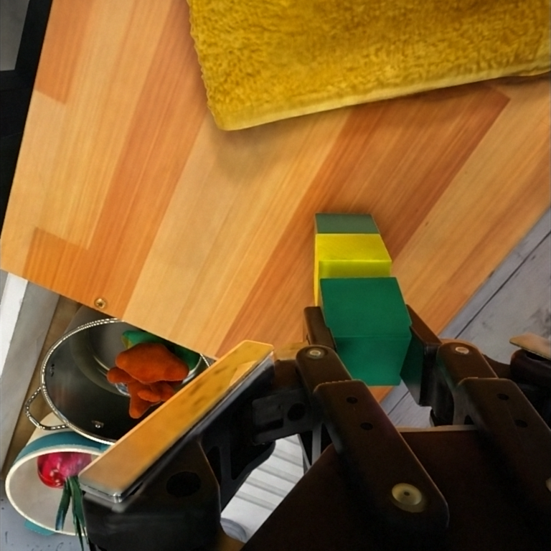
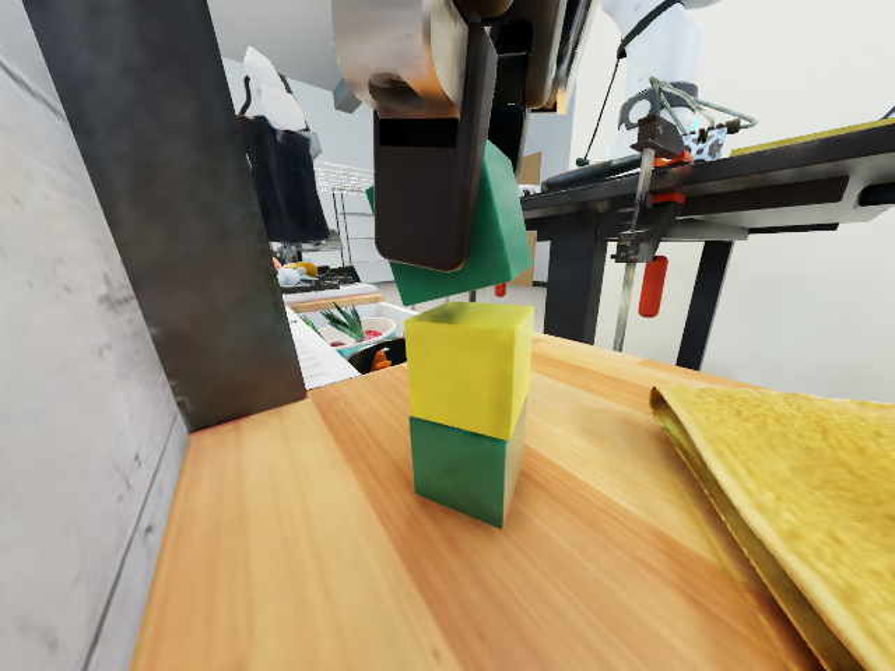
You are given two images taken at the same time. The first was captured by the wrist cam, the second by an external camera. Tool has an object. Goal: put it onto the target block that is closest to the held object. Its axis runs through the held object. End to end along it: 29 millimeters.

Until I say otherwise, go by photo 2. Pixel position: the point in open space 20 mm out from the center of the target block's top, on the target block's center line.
[474, 237]

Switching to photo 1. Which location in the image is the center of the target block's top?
[352, 292]

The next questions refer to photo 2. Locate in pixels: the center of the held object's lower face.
[472, 284]

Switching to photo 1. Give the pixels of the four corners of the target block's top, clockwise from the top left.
[318, 260], [392, 260], [385, 322], [316, 322]

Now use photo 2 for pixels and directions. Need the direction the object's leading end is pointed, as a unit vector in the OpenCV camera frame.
[0.28, 0.93, 0.23]

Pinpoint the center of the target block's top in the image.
[474, 311]

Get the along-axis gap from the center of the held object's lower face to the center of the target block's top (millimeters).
7.5

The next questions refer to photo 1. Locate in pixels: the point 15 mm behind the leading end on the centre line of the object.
[359, 332]

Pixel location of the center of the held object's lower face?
[353, 303]

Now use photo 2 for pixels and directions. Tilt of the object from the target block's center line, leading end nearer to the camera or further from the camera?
Nearer

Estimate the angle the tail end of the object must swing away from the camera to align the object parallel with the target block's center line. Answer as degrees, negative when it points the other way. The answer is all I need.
-2

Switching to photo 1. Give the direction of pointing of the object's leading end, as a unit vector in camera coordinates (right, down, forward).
[-0.02, -0.67, 0.74]

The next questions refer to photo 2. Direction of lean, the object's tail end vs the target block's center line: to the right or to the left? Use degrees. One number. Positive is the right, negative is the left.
-15

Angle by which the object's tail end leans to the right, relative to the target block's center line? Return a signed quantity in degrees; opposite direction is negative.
-15

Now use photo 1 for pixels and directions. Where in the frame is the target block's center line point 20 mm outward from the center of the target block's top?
[359, 319]

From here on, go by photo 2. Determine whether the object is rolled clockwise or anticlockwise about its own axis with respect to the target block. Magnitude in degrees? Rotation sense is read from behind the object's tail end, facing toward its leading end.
1° clockwise

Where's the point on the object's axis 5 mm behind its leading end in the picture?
[468, 267]

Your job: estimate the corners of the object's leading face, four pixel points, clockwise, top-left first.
[402, 307], [449, 286], [533, 264], [512, 281]

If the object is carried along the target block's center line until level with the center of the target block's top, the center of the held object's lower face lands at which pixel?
[472, 311]

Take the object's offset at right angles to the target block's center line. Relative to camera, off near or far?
Far

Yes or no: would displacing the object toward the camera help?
Yes

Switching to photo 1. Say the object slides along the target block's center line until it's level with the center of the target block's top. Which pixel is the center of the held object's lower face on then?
[351, 294]

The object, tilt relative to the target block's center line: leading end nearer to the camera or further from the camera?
Nearer
